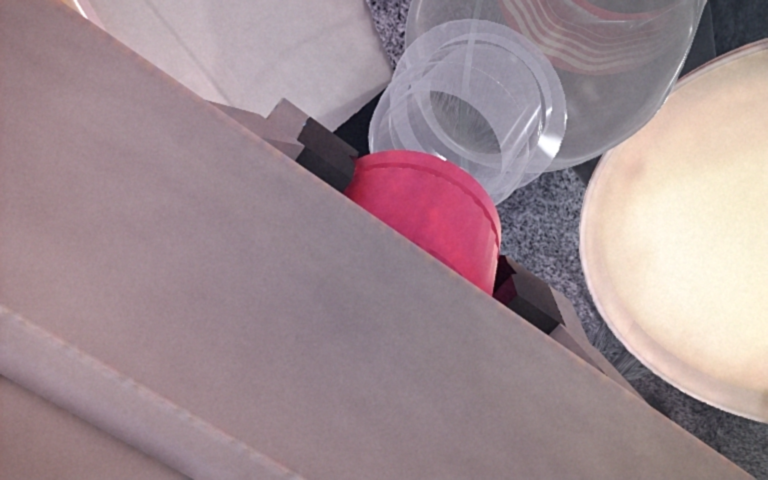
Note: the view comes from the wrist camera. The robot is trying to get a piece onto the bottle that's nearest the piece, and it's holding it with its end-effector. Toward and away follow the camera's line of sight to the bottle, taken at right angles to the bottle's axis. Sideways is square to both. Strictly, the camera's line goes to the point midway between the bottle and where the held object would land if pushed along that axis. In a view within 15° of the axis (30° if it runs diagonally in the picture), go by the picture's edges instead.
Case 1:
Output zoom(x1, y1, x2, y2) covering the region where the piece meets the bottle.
zoom(230, 10, 690, 470)
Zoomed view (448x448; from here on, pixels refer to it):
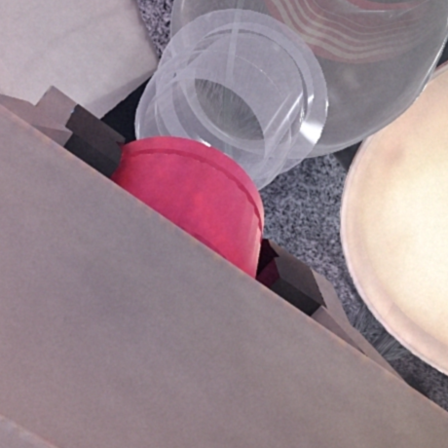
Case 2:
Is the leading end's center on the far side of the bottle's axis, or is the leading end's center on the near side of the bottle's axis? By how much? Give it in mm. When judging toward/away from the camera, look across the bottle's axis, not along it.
12.6 mm to the far side
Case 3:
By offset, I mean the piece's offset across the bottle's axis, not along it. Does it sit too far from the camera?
Yes.
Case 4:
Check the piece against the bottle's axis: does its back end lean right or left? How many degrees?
13° right
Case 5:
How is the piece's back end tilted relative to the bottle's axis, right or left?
right
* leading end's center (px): (173,214)
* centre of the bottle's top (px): (202,140)
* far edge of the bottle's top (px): (164,187)
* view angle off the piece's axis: 38°
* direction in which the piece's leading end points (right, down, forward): [0.20, -0.60, 0.77]
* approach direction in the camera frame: [0.43, -0.52, 0.74]
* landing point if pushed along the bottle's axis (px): (183,201)
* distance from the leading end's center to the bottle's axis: 13.3 mm
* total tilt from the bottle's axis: 14°
